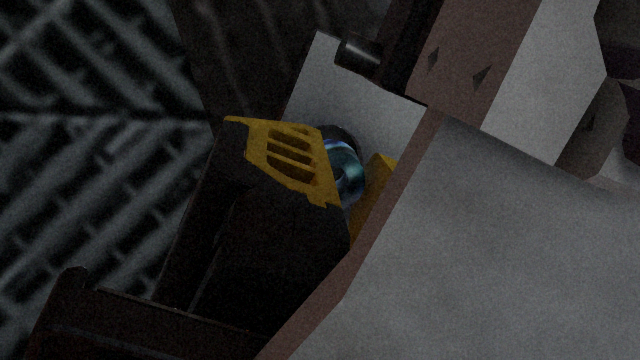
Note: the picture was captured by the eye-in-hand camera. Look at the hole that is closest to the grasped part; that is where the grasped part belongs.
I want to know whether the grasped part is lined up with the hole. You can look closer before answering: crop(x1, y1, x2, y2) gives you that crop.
crop(240, 80, 410, 250)
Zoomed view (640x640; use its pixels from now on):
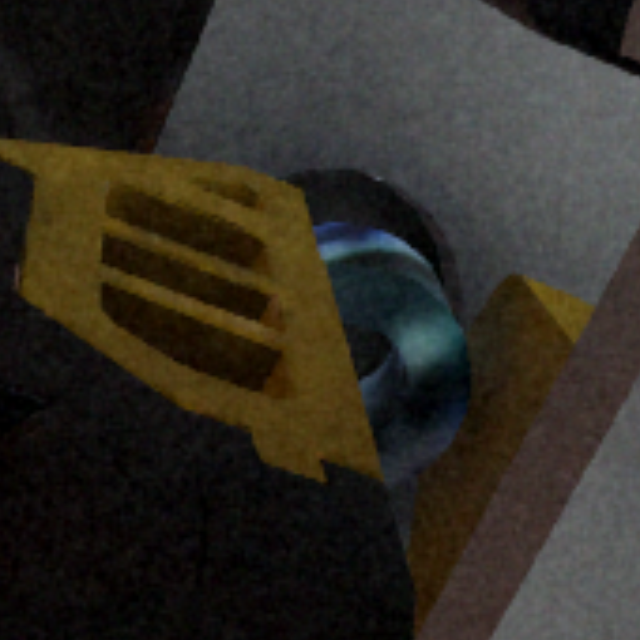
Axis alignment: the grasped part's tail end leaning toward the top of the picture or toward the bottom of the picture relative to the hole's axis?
Down
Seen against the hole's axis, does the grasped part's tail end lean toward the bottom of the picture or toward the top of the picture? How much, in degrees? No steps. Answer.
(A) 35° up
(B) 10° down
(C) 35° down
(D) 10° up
B
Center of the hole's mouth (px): [329, 302]
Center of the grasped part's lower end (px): [336, 330]
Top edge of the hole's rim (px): [330, 167]
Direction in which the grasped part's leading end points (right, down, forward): [-0.06, -0.31, 0.95]
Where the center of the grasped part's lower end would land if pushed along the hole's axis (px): [305, 306]
